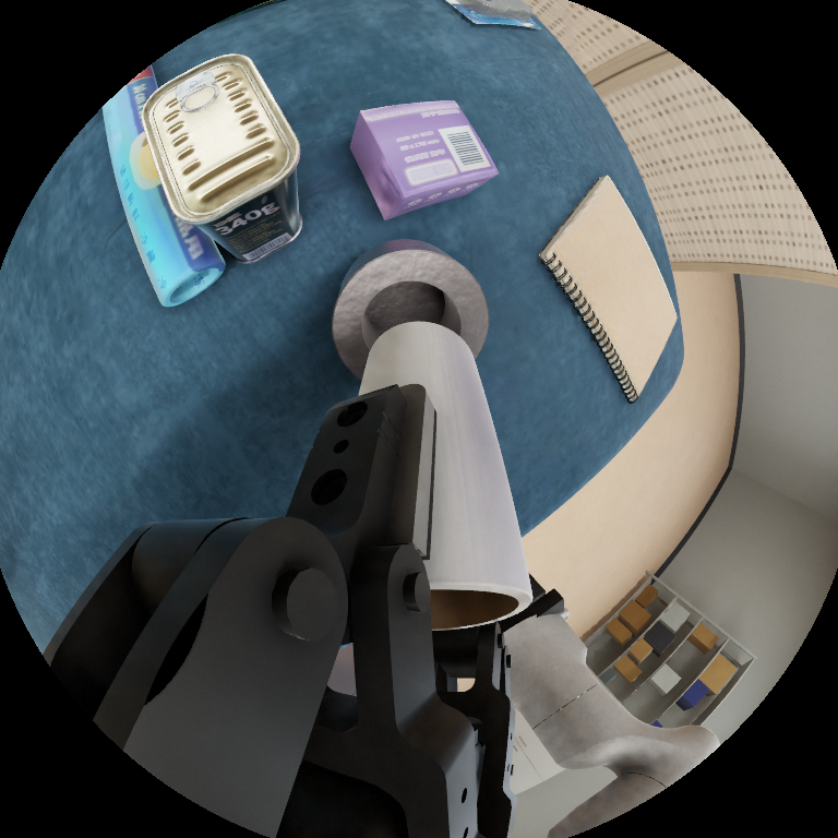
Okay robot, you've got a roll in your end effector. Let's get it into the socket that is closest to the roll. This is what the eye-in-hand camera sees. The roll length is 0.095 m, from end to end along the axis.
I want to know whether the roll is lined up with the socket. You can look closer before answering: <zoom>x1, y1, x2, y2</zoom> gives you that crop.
<zoom>200, 180, 640, 620</zoom>
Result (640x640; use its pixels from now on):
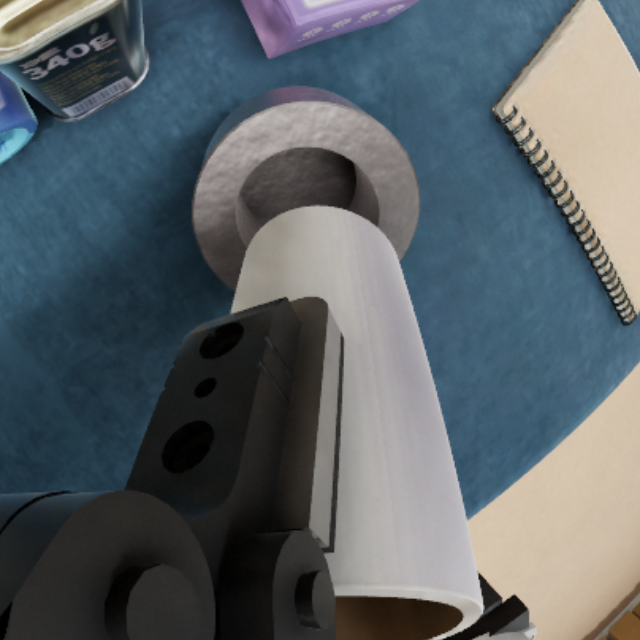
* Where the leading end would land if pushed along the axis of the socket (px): [310, 235]
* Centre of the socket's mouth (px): [309, 217]

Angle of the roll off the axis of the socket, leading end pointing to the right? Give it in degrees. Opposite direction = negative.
7

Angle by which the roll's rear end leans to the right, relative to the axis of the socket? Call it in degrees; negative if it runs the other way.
-7

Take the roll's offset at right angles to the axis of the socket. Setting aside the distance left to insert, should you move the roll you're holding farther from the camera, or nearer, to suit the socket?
Nearer

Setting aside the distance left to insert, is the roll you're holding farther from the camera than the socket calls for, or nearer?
Farther
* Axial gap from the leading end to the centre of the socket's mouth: 30 mm
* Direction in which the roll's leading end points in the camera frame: [-0.01, -0.66, 0.75]
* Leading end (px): [322, 279]
